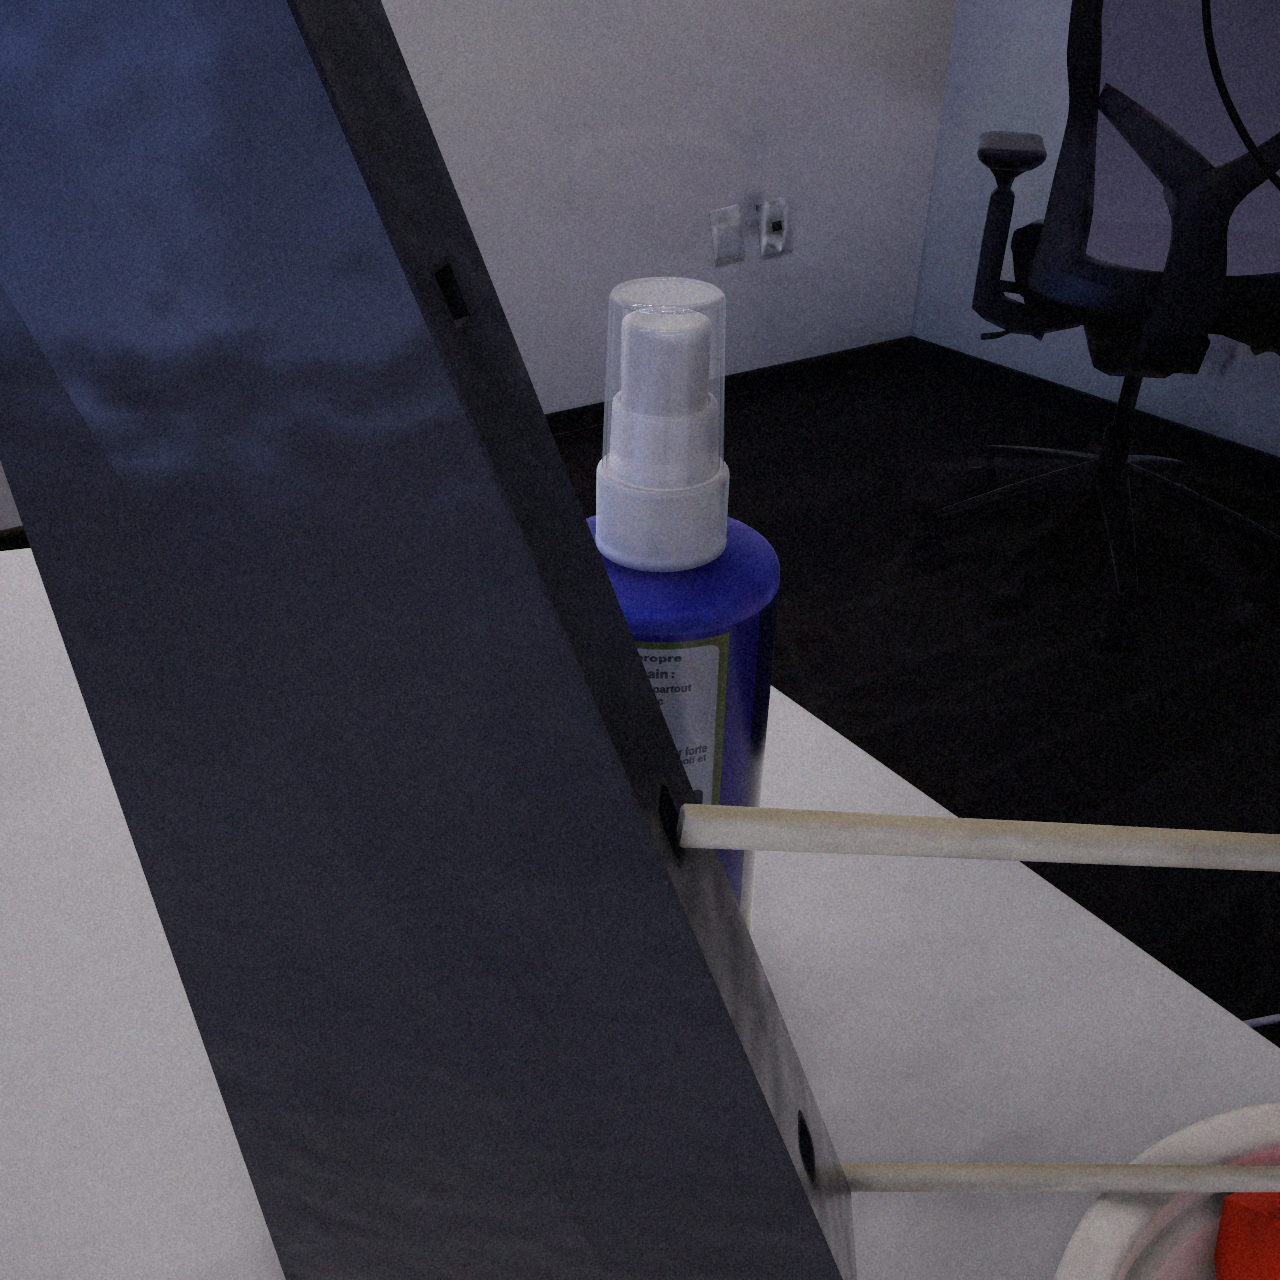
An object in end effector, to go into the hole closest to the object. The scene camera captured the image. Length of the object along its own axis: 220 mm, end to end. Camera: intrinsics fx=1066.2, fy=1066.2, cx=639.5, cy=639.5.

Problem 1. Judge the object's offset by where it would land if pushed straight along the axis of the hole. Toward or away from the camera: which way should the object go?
Away from the camera
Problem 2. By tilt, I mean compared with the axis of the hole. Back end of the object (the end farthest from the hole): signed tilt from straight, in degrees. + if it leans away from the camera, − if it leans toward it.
26°
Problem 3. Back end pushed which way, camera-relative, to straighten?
Toward the camera.
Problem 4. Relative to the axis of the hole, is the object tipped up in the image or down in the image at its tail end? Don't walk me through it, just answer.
down
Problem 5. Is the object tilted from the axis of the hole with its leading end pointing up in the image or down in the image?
up
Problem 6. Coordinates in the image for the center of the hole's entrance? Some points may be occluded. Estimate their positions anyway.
(670, 821)
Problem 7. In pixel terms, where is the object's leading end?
(680, 825)
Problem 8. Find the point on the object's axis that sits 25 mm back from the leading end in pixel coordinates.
(863, 833)
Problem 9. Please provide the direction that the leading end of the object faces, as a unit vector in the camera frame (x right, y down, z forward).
[-0.99, -0.07, -0.14]
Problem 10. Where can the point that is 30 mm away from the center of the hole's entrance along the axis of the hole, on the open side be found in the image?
(895, 776)
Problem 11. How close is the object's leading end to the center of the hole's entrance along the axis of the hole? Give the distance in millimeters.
1.8 mm
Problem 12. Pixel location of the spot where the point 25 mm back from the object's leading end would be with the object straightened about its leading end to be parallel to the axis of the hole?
(870, 787)
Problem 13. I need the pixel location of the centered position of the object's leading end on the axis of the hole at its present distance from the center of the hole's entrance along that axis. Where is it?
(683, 818)
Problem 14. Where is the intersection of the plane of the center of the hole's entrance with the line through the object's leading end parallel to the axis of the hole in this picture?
(666, 827)
